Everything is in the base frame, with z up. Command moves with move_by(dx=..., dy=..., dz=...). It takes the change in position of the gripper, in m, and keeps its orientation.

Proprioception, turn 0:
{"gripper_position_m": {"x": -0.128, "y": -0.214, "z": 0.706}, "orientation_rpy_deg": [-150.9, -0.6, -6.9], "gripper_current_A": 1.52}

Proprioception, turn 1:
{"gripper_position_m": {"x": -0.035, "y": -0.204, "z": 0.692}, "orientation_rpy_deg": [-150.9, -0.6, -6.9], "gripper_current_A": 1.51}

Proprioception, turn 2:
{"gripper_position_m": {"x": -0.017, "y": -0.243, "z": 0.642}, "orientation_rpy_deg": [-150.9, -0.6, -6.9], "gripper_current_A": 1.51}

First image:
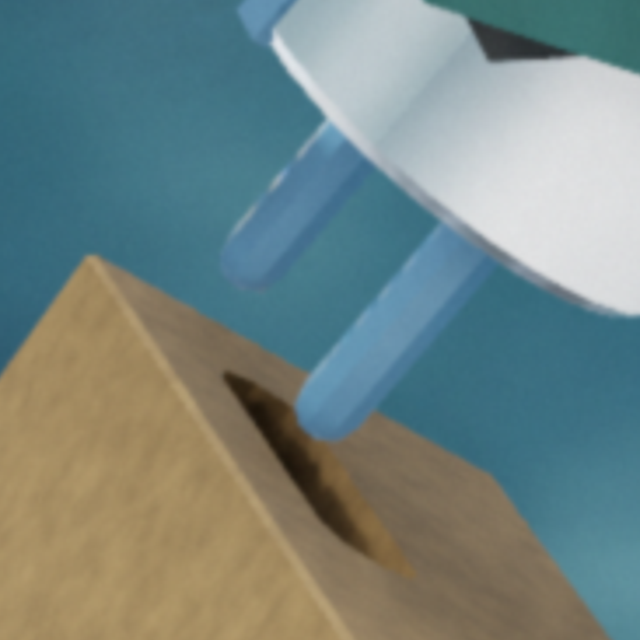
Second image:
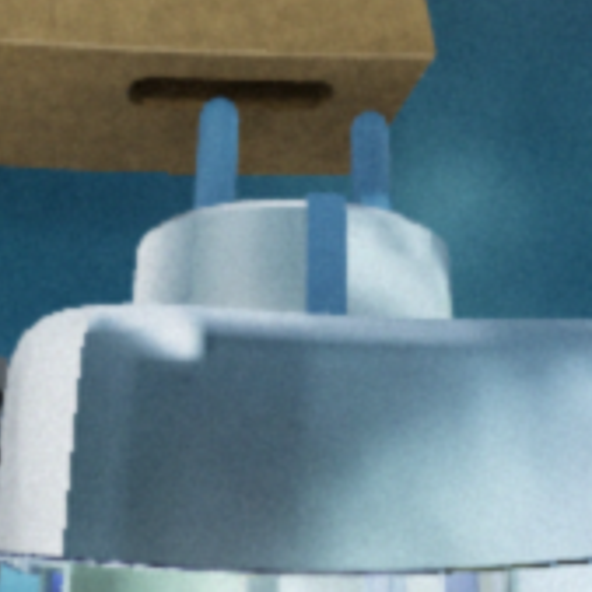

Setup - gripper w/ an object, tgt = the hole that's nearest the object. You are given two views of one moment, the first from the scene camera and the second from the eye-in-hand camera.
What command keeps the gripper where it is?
move_by(dx=0.000, dy=0.000, dz=0.000)
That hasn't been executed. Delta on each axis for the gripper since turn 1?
{"x": 0.018, "y": -0.039, "z": -0.050}
